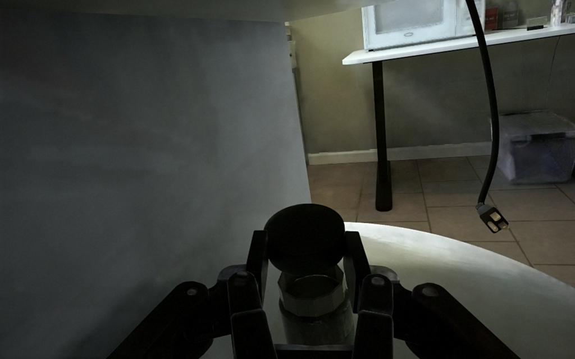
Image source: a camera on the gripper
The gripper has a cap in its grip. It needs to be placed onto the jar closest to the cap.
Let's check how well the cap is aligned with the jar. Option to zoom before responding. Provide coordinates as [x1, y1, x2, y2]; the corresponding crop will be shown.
[230, 200, 370, 340]
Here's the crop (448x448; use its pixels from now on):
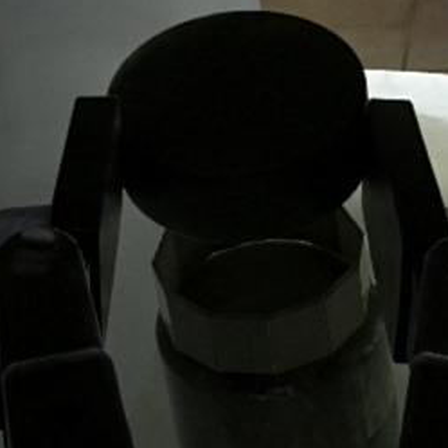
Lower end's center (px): (243, 149)
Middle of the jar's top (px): (257, 248)
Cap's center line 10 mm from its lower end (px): (236, 105)
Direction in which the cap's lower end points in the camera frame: [0.15, 0.84, 0.53]

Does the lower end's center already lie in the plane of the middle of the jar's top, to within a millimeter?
No
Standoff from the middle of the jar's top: 20.8 mm
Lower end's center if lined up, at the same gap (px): (241, 149)
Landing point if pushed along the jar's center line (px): (259, 248)

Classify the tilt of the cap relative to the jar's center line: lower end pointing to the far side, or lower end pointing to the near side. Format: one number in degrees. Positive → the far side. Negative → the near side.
11

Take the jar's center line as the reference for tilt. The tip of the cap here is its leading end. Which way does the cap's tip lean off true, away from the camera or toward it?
Away
